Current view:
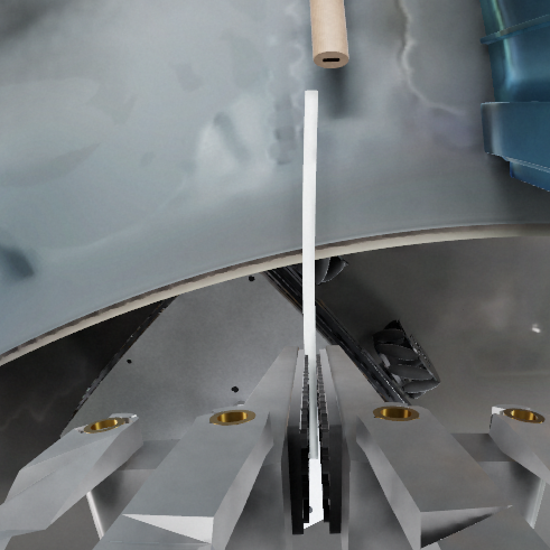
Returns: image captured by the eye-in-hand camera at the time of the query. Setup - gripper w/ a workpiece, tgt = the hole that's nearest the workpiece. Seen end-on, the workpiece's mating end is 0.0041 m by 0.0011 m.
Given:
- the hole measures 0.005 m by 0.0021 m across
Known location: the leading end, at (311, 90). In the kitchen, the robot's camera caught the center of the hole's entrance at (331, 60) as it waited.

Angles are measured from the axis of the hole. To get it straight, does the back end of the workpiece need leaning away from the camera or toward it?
Toward the camera

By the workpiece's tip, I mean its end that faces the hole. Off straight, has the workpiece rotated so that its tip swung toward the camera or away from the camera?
Toward the camera

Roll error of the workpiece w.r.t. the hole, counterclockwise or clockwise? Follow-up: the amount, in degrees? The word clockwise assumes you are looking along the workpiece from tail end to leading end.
Hard to tell from this view: probably between 16° clockwise and 19° counterclockwise. I'd look again from closer, or from another side.

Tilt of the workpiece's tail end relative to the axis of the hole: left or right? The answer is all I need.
Left

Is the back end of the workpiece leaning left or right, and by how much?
Left, 2°

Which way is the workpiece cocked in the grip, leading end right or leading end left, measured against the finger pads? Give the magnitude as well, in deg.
Right, 1°

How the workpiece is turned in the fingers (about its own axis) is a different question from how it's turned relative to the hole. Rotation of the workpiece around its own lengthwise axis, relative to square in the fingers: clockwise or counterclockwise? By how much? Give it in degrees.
Hard to tell from this view: probably between 16° clockwise and 19° counterclockwise. A closer look or another angle would help.

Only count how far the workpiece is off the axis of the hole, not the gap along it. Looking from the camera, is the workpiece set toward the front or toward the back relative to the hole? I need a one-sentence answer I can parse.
It is set toward the front.

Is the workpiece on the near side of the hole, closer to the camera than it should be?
Yes
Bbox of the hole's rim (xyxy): [322, 57, 340, 62]
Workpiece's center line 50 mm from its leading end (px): (313, 254)
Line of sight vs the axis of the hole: 54°
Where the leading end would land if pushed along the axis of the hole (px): (309, 52)
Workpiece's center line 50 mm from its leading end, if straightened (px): (318, 253)
